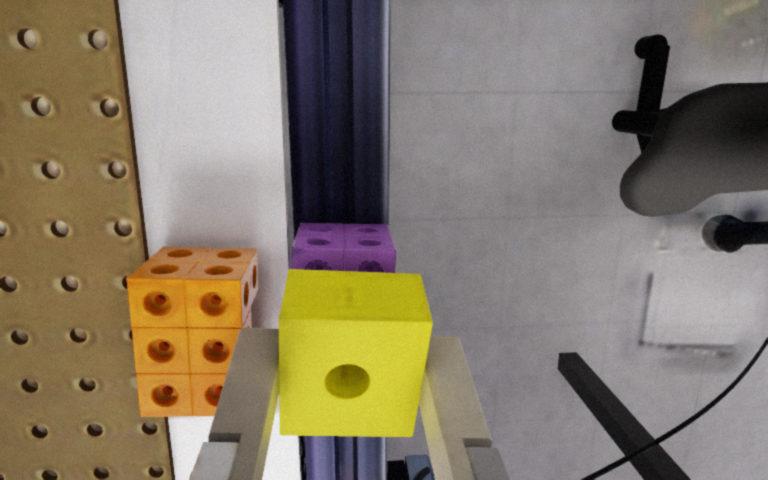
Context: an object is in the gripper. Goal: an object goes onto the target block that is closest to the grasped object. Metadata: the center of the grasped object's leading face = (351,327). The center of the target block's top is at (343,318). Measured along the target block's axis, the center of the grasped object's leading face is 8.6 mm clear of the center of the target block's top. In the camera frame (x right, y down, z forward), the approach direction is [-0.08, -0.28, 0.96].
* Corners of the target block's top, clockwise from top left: (290,247), (397,249), (390,382), (292,383)
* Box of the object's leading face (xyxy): [287, 267, 421, 379]
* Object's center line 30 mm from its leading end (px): (352,382)
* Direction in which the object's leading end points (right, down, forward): [-0.07, -0.46, 0.88]
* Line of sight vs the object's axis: 37°
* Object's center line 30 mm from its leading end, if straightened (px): (353,368)
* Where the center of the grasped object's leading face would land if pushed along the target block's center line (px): (350,318)
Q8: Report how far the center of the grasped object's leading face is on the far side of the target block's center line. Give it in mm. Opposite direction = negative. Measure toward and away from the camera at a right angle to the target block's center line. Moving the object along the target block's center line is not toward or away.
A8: 0.2
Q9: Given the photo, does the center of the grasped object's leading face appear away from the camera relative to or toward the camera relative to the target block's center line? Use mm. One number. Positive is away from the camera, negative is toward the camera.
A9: 0.2
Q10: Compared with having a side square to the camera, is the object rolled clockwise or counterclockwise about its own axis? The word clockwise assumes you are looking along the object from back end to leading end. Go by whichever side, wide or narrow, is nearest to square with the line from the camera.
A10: Clockwise
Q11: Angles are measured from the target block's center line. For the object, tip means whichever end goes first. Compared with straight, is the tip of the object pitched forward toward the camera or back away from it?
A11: The tip is pitched forward toward the camera.
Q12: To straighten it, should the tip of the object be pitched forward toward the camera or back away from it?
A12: The tip should be pitched back away from the camera.
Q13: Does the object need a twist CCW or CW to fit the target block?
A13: It needs a 2° twist CCW.
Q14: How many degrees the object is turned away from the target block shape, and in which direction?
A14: 2° clockwise
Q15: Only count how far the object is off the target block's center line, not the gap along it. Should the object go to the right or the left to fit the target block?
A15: It should go to the left.
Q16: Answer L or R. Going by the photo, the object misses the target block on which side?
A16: R
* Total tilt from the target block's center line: 11°
